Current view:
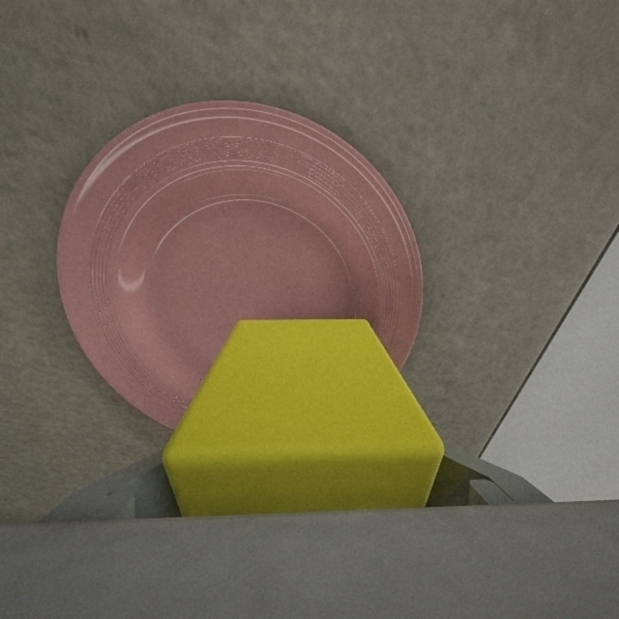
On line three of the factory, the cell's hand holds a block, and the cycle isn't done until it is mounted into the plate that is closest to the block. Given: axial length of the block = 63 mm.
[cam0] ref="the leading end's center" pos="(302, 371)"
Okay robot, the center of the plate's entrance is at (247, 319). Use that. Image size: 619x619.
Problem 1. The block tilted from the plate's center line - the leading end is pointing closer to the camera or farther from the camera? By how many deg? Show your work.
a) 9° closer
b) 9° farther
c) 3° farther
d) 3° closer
If it were straight, the block would be seen about 35° from end-on
It's seen about 38° from end-on
Its back end leans 38 - 35 = 3° farther from the camera, so its leading end points closer to the camera
=> d
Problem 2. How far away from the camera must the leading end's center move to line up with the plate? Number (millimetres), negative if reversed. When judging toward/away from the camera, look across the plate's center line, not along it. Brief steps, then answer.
Leading end at (302, 371), plate at (247, 319)
Gap along the axis ≈ 24.0 mm
Pushed straight in, it lands at (302, 348)
Its miss has a component of 16.2 px farther from the camera
Scale that way ≈ 1.54 px/mm
Offset = 16.2 / 1.54 = 10.5 mm
=> -10.5
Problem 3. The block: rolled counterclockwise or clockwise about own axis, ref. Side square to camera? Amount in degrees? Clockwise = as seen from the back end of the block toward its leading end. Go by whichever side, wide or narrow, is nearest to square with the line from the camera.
1° clockwise
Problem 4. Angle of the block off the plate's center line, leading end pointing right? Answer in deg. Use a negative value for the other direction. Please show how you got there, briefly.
Leading end at (302, 371)
50 mm back along its center line: (305, 478)
If it were straight, that would be at (303, 472)
The difference has a component of 3.3 px right
At about 3.26 px/mm, that's 3.3 / 3.26 = 1.0 mm
Its back end leans asin(1.0 / 50) = 1° that way, so its leading end points left
=> -1
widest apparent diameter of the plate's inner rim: 363 px
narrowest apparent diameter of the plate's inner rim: 325 px
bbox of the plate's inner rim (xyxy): [62, 108, 415, 444]
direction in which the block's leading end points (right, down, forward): [-0.04, -0.39, 0.92]
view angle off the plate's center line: 26°
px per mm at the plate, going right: 1.8
